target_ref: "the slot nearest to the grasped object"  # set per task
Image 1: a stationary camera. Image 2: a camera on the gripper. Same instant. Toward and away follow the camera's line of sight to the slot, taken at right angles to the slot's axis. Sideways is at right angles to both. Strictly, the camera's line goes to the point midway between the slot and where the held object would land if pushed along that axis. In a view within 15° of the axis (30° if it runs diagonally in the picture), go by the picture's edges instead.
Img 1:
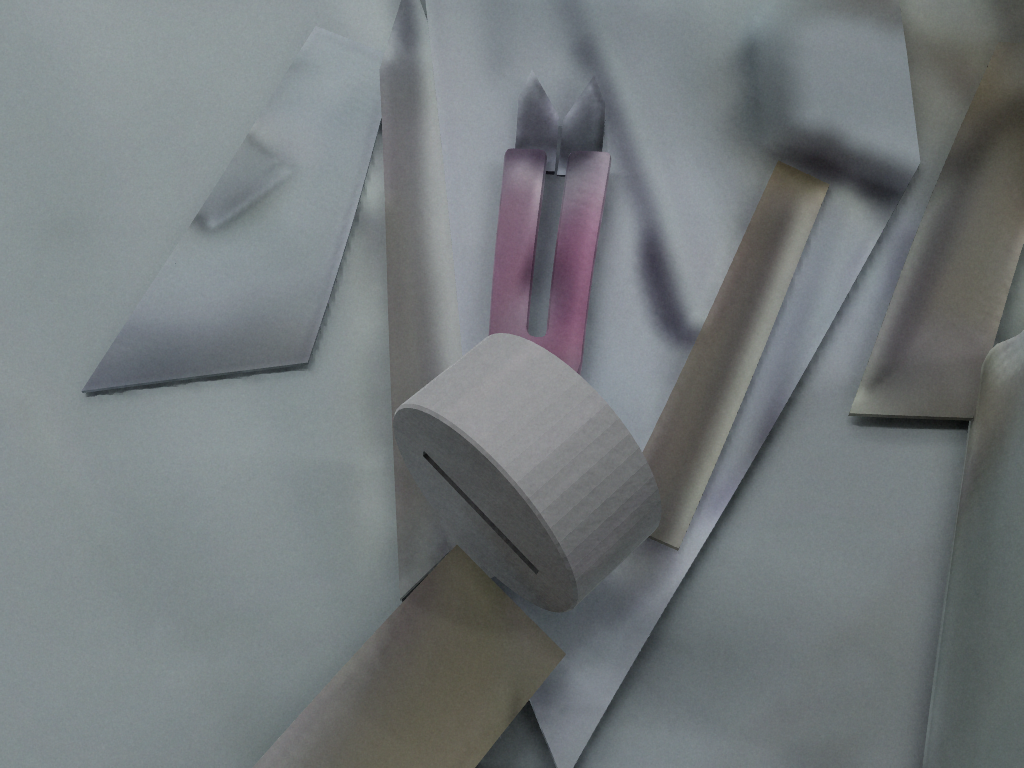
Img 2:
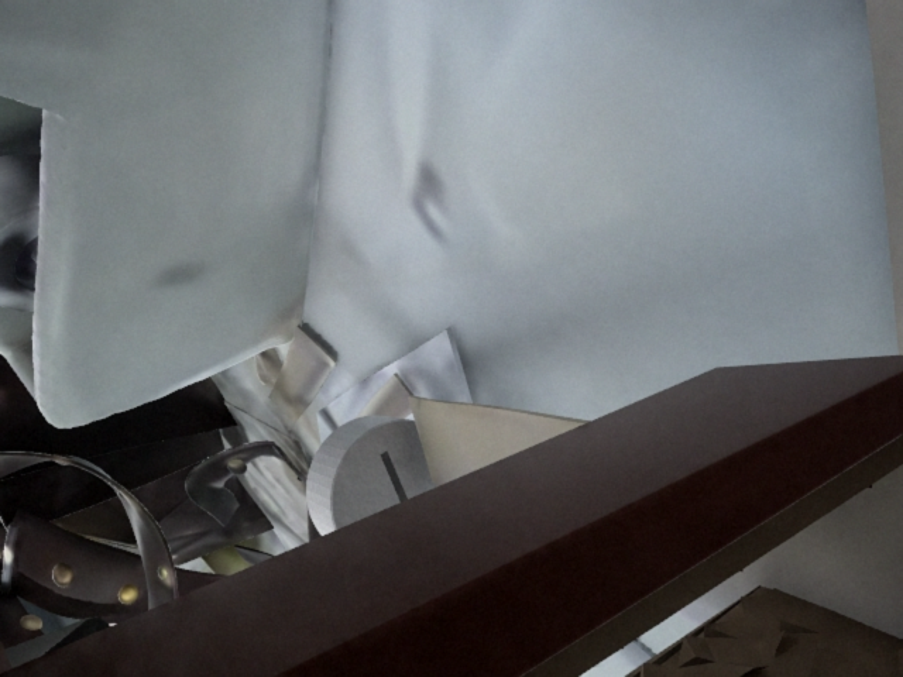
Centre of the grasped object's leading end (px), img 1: [511, 598]
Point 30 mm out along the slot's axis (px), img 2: [452, 512]
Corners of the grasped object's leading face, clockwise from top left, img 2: [406, 396], [410, 395], [435, 480], [432, 481]
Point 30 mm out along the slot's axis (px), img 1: [346, 628]
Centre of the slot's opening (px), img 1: [479, 512]
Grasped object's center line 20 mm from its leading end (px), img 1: [445, 678]
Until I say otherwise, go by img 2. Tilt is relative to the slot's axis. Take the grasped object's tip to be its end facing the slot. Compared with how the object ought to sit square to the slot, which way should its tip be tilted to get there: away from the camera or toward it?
Toward it
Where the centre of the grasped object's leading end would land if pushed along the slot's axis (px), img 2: [416, 437]
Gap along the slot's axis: 3.1 mm
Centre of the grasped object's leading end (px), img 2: [421, 438]
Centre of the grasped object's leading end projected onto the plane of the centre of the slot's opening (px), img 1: [523, 586]
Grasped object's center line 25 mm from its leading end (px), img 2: [441, 444]
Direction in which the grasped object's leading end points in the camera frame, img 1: [0.56, -0.56, 0.61]
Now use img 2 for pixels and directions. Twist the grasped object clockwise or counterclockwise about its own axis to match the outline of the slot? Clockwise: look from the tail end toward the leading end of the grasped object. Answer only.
Counterclockwise
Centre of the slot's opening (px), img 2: [401, 494]
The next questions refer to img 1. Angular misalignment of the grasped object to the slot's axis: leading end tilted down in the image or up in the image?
Up
